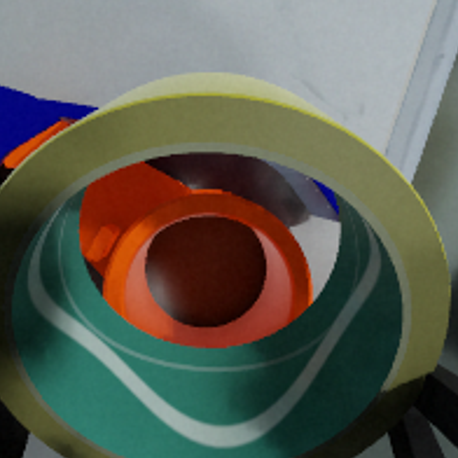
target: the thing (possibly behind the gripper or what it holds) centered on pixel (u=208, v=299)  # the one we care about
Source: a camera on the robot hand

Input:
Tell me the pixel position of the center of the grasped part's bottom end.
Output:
[209, 244]
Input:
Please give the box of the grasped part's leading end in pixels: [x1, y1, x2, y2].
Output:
[48, 71, 372, 369]
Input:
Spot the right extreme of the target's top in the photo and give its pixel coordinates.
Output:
[313, 298]
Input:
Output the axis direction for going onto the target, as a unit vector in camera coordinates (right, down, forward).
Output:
[-0.03, -0.12, 0.99]
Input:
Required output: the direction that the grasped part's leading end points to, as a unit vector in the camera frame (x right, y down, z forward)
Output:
[0.01, -0.42, 0.91]
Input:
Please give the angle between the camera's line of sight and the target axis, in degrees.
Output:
15
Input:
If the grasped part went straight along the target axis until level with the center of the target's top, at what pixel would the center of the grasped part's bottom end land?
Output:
[207, 235]
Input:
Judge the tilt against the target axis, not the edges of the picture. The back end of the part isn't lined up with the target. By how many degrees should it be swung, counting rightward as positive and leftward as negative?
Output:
+2°
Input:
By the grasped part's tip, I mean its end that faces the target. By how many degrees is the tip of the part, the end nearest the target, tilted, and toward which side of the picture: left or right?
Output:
2° to the right
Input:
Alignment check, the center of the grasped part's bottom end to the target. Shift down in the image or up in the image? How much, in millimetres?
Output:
22.6 mm down
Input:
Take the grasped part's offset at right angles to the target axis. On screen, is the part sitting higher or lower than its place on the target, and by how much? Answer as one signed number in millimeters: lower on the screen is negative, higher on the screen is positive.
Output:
+22.6 mm
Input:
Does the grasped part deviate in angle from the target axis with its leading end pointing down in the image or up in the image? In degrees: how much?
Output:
18° up
